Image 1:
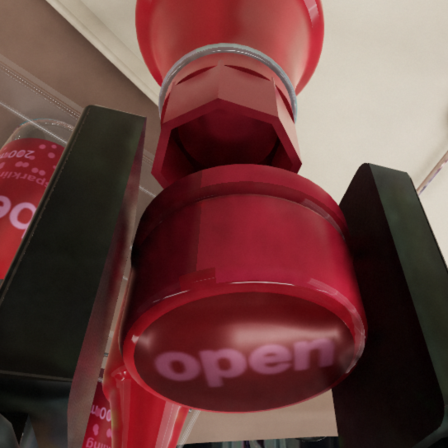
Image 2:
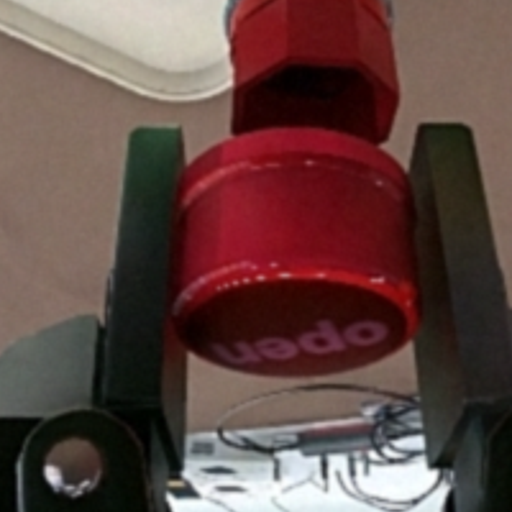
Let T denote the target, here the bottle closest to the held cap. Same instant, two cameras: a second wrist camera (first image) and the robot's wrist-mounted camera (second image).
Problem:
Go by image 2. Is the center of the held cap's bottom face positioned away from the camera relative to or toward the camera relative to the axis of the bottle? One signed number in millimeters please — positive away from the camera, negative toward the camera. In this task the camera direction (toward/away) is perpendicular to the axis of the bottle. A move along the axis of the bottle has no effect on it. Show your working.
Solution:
Image 2: leading end at (293, 206), bottle at (314, 116)
Image 1: leading end at (244, 250), bottle at (227, 168)
Let g be the gap along the axis, d the offset away from image 2's camera, and s the offset to the right in image 2
s ≈ -3.1 mm
In image 2 it looks 10.8 mm out along the axis: 0.76 g + 0.66 d + 0.01 s = 10.8
In image 1 it looks 11.3 mm out along the axis: 0.56 g - 0.82 d - 0.11 s = 11.3
Solving: g = 16.2 mm, d = -2.3 mm
=> -2.3

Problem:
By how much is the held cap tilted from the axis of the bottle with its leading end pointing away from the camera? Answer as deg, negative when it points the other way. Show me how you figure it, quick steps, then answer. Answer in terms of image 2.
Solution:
Leading end at (293, 206)
10 mm back along its center line: (295, 277)
If it were straight, that would be at (296, 278)
The difference has a component of 0.9 px toward the camera
At about 4.24 px/mm, that's 0.9 / 4.24 = 0.2 mm
Its tail end leans asin(0.2 / 10) = 1° that way, so its leading end points away from the camera
=> 1

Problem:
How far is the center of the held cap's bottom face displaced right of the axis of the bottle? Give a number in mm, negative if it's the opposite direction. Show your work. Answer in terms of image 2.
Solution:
Leading end at (293, 206), bottle at (314, 116)
Gap along the axis ≈ 16.3 mm
Pushed straight on, it lands at (290, 106)
Its miss has a component of 23.0 px left
Scale that way ≈ 7.38 px/mm
Offset = 23.0 / 7.38 = 3.1 mm
=> -3.1
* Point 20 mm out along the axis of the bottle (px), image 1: (224, 255)
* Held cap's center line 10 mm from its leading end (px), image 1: (246, 308)
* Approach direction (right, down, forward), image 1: [-0.08, -0.66, 0.74]
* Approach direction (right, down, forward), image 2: [-0.06, -0.78, 0.62]
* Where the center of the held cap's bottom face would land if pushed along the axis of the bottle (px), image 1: (243, 182)

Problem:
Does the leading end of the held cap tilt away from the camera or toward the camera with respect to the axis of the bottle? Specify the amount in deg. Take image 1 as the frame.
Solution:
Toward, 1°
